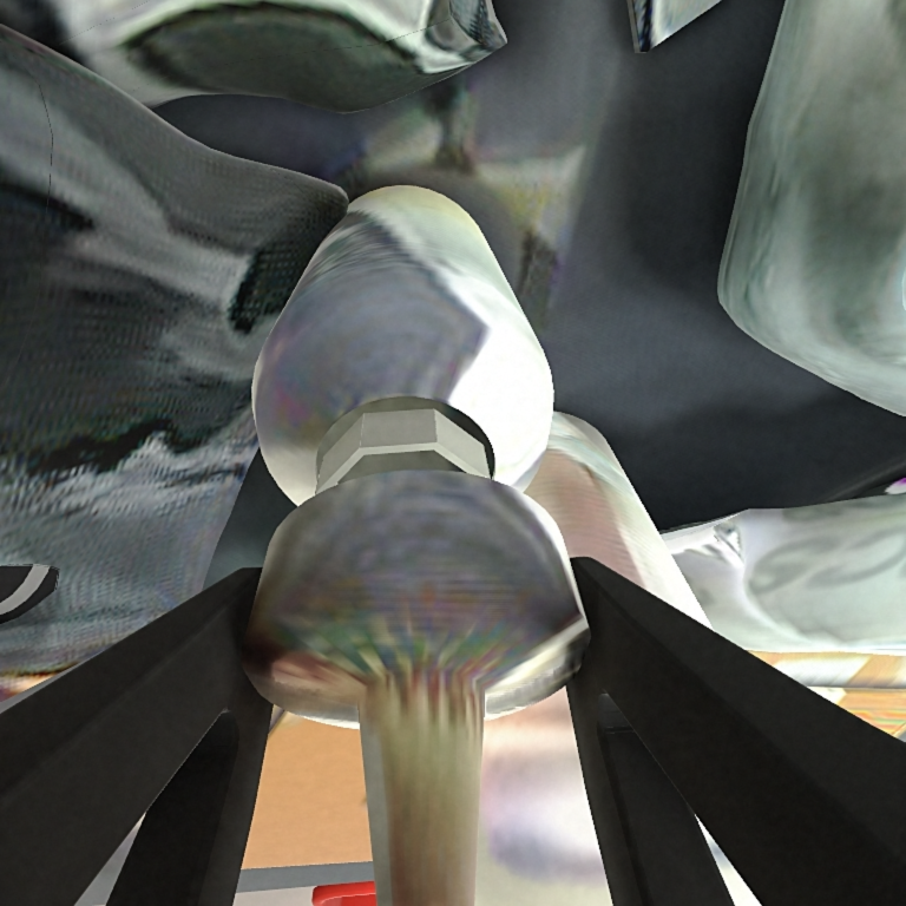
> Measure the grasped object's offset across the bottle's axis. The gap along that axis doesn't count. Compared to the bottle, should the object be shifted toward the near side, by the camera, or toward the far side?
Toward the far side, 10.0 mm.
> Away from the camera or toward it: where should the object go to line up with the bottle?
Away from it
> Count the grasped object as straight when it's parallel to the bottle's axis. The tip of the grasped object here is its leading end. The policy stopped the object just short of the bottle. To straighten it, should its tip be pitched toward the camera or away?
Its tip should be pitched away from the camera.
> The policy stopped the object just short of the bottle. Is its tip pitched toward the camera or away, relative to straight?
Its tip is pitched toward the camera.
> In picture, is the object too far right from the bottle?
Yes
